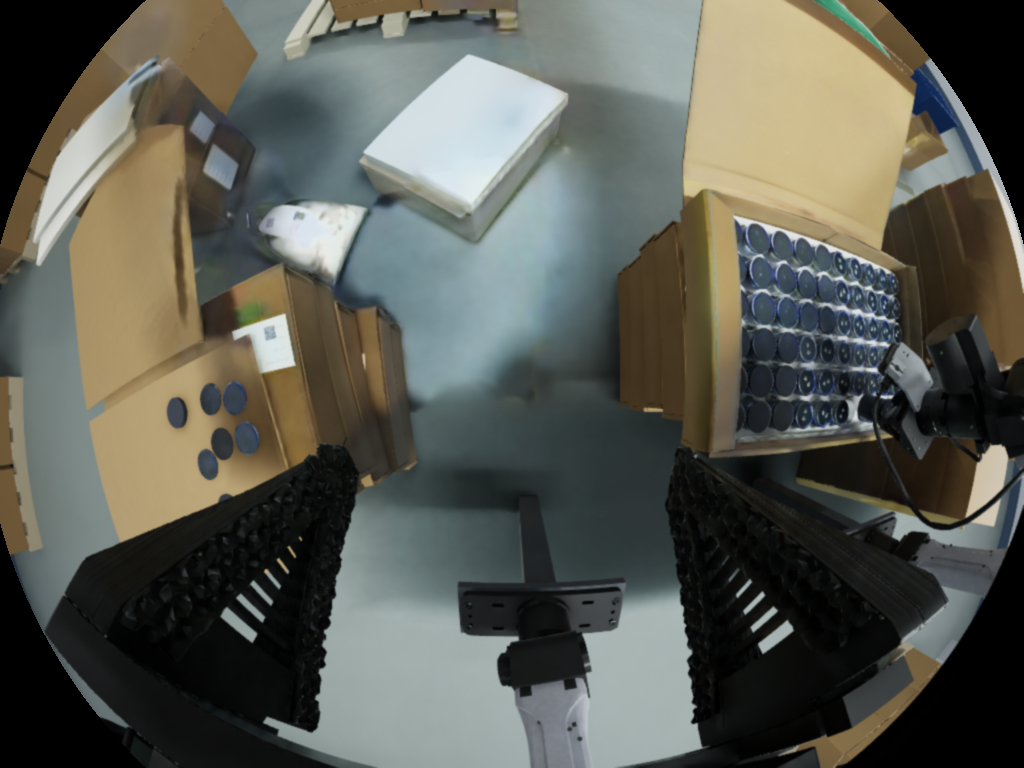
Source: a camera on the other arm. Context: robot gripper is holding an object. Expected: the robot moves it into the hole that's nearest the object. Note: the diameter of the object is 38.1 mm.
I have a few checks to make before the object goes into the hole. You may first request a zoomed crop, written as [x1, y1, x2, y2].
[800, 370, 900, 470]
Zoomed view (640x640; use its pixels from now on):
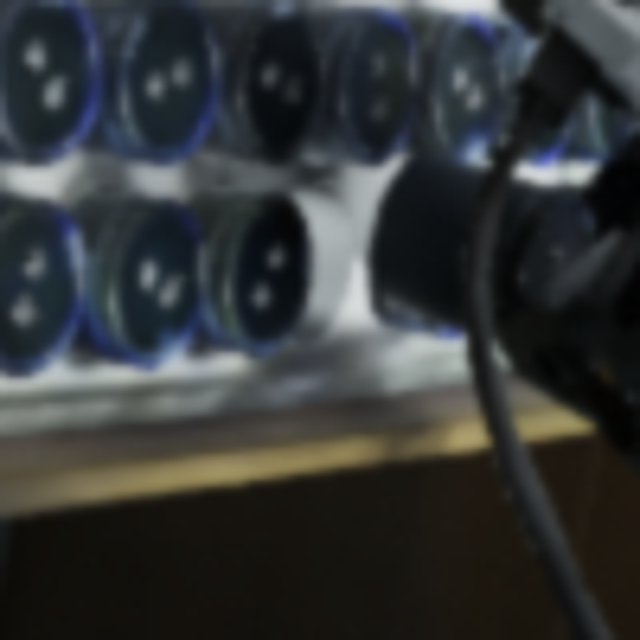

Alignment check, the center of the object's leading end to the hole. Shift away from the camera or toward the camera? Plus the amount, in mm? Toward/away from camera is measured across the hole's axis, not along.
Can't tell exactly from this view: somewhere between 19.0 mm toward and 6.0 mm toward. A closer look or another angle would help.

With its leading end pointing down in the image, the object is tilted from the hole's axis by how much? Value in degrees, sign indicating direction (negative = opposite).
-6

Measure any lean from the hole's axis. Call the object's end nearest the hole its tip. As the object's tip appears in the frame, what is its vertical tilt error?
Tip tilted up
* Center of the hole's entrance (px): [313, 261]
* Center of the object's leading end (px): [410, 229]
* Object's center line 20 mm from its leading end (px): [468, 247]
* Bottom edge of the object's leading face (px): [393, 307]
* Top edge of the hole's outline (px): [324, 180]
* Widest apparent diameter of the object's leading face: 160 px
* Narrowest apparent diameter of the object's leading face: 79 px
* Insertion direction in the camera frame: [-0.01, -0.07, 1.00]
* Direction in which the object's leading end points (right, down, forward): [0.02, -0.17, 0.99]
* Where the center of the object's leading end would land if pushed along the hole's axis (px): [339, 218]
